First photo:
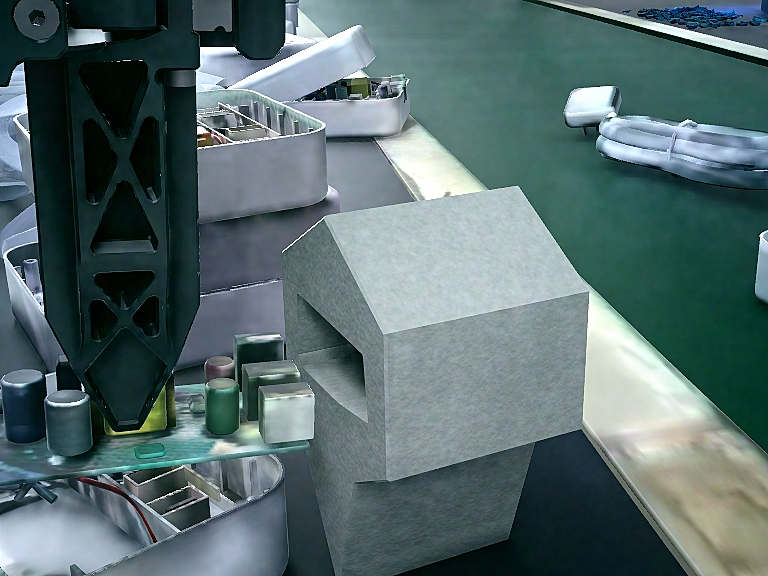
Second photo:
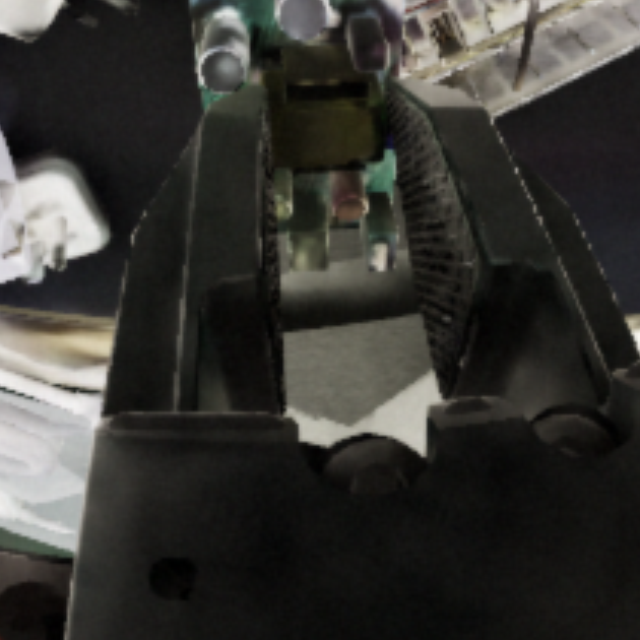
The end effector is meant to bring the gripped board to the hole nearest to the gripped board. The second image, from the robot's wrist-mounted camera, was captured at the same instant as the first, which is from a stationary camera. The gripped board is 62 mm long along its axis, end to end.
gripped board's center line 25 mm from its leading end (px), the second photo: [305, 153]
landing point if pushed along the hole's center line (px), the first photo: [336, 380]
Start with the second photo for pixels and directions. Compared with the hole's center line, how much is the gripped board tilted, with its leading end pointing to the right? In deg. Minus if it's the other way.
-8
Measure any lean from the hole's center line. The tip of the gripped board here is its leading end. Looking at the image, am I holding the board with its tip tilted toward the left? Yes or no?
Yes
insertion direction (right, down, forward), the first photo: [0.90, -0.17, 0.41]
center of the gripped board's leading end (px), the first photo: [296, 389]
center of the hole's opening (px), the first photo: [329, 358]
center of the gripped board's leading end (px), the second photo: [308, 252]
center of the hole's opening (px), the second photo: [334, 294]
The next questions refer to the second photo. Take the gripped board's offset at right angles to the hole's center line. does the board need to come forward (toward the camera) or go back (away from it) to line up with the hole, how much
forward, 4.3 mm
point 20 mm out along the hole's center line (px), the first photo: [243, 376]
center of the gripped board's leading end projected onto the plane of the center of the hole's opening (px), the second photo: [316, 283]
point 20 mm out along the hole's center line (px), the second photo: [318, 222]
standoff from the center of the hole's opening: 9.4 mm
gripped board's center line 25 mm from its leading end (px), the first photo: [179, 400]
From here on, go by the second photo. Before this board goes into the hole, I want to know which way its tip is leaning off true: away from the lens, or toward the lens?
Away from the lens
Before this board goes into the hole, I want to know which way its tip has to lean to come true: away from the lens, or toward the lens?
Toward the lens
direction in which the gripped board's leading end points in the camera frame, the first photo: [0.95, -0.07, 0.29]
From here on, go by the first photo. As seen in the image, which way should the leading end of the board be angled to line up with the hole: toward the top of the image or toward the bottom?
top
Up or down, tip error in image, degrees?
Down 7°
